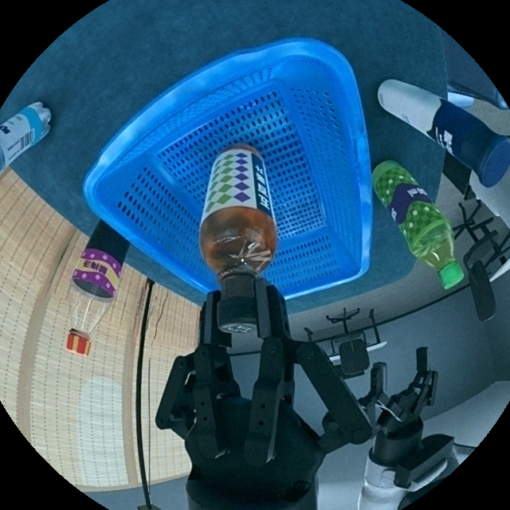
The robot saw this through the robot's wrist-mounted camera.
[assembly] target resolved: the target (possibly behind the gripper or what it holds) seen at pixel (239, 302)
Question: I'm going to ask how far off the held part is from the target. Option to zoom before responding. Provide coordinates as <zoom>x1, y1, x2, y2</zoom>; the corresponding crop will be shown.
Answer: <zoom>170, 270, 270, 370</zoom>
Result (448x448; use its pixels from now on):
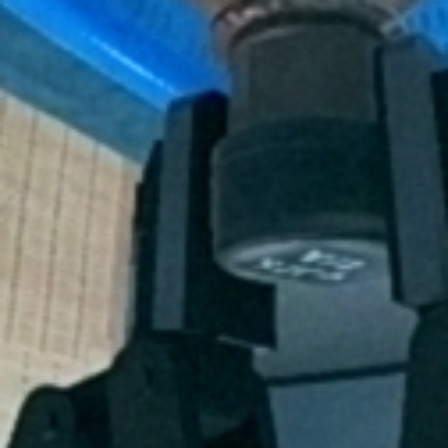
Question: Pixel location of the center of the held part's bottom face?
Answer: [315, 156]
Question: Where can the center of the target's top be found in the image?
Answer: [309, 146]
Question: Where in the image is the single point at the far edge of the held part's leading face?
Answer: [316, 189]
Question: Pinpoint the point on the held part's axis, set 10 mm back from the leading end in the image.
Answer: [317, 222]
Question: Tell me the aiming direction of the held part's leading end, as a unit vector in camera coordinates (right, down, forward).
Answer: [-0.06, -0.82, 0.57]
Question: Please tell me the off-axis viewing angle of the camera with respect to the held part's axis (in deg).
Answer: 69 degrees
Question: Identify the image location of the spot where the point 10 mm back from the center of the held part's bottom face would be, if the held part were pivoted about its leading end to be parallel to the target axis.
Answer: [317, 221]
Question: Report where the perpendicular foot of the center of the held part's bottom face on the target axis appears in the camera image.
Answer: [310, 165]
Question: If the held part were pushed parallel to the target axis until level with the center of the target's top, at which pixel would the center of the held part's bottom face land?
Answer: [315, 137]
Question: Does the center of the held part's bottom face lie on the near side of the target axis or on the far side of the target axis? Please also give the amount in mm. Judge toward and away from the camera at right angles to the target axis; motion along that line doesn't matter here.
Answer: Near side, 3.3 mm
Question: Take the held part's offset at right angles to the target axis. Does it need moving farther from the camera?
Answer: Yes.
